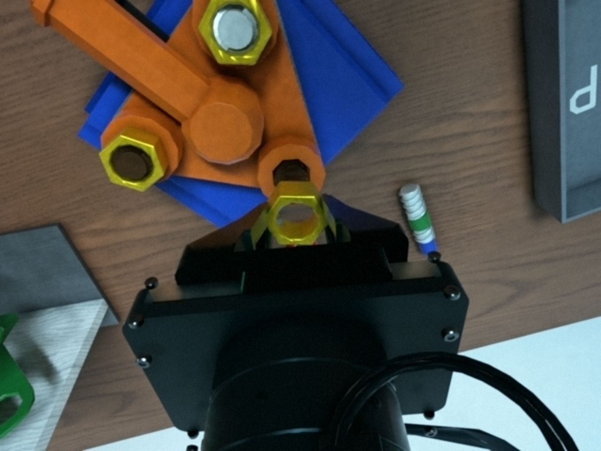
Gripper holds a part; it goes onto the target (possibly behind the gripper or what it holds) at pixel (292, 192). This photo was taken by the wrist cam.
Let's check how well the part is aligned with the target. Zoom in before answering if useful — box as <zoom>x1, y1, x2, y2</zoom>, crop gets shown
<zoom>260, 160, 360, 260</zoom>
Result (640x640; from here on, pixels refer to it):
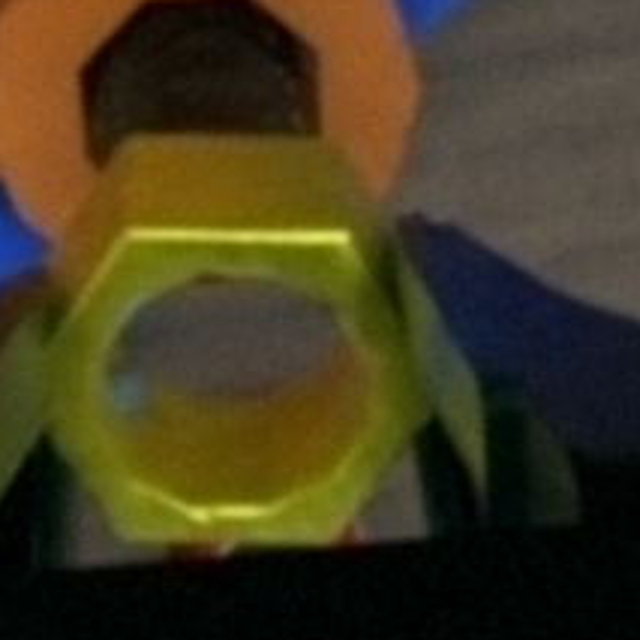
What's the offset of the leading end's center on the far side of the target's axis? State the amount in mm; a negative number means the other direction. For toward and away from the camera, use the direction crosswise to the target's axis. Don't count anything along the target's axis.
-3.2
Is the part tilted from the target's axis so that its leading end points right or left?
right
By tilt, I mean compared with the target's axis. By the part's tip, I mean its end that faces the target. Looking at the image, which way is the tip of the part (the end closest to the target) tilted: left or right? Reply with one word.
right
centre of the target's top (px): (209, 208)
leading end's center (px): (228, 290)
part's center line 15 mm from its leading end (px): (231, 388)
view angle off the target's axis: 29°
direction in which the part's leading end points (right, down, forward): [-0.03, -0.56, 0.83]
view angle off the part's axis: 31°
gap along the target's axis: 20.1 mm
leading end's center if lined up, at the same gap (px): (227, 323)
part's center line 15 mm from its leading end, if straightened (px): (244, 388)
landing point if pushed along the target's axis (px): (209, 177)
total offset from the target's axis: 3.2 mm
